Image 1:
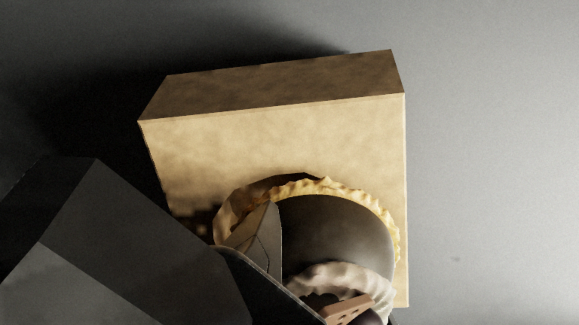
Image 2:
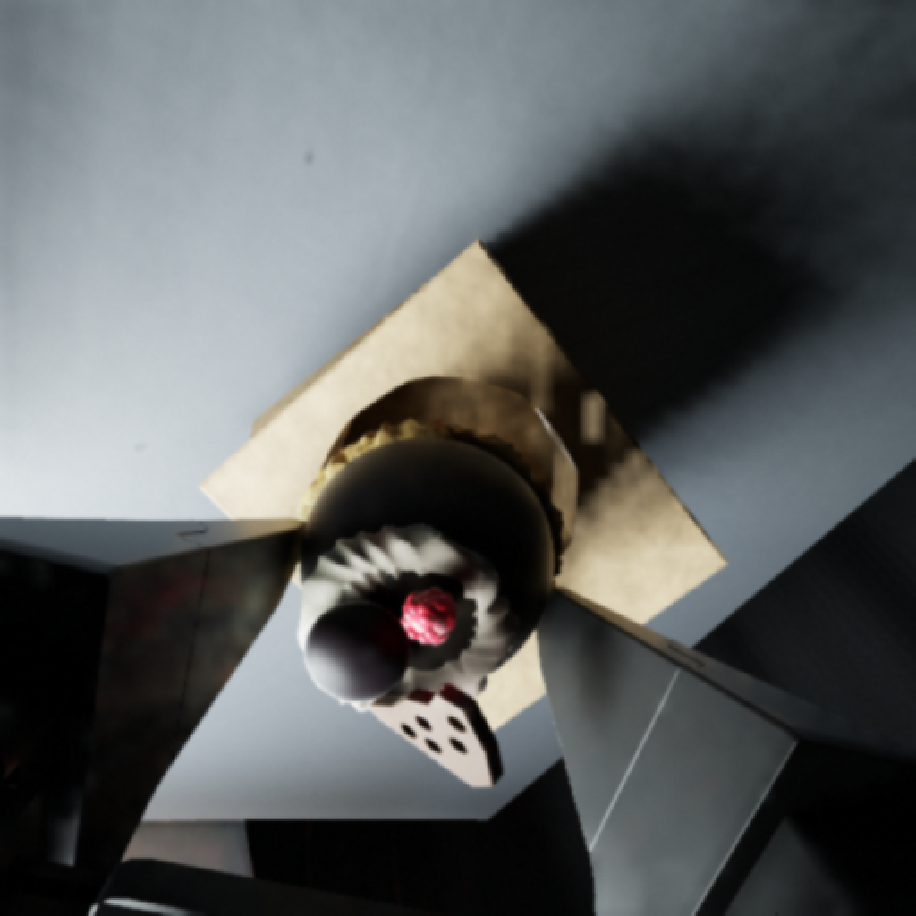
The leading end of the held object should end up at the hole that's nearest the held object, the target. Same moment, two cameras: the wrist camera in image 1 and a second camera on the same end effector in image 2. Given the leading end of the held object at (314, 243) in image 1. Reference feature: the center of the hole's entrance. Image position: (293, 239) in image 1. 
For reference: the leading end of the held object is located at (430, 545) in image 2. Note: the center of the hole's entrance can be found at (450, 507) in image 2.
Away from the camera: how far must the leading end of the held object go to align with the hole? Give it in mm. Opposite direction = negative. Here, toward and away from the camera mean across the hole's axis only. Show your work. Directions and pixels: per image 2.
Image 2: leading end at (430, 545), hole at (450, 507)
Image 1: leading end at (314, 243), hole at (293, 239)
Let g be the gap along the axis, d the offset away from image 2's camera, and s the offset to the right in image 2
s ≈ -4.8 mm
In image 2 it looks 9.4 mm out along the axis: 0.34 g + 0.94 d + 0.05 s = 9.4
In image 1 it looks 0.6 mm out along the axis: 0.69 g - 0.63 d - 0.36 s = 0.6
Solving: g = 5.8 mm, d = 8.2 mm
Answer: -8.2
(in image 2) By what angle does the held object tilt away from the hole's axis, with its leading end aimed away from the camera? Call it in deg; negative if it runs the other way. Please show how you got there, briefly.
If it were straight, the held object would be seen about 24° from end-on
It's seen about 26° from end-on
Its back end leans 26 - 24 = 2° farther from the camera, so its leading end points closer to the camera
Answer: -2
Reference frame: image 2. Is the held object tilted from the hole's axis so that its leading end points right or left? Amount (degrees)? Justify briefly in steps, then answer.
Leading end at (430, 545)
50 mm back along its center line: (416, 680)
If it were straight, that would be at (423, 670)
The difference has a component of 6.1 px left
At about 6.15 px/mm, that's 6.1 / 6.15 = 1.0 mm
Its back end leans asin(1.0 / 50) = 1° that way, so its leading end points right
Answer: Right, 1 degree
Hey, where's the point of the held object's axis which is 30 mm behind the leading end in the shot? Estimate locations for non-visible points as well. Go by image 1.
(316, 304)
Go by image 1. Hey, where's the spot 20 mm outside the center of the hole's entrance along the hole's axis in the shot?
(290, 277)
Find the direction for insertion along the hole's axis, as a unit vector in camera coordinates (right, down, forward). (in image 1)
[0.06, -0.56, 0.83]
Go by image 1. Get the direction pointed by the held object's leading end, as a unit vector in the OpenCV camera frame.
[0.02, -0.54, 0.84]
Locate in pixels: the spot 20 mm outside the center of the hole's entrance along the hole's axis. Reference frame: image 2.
(451, 538)
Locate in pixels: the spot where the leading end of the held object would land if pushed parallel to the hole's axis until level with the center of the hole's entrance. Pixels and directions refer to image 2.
(431, 536)
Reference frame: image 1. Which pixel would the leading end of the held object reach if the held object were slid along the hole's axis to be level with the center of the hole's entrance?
(315, 232)
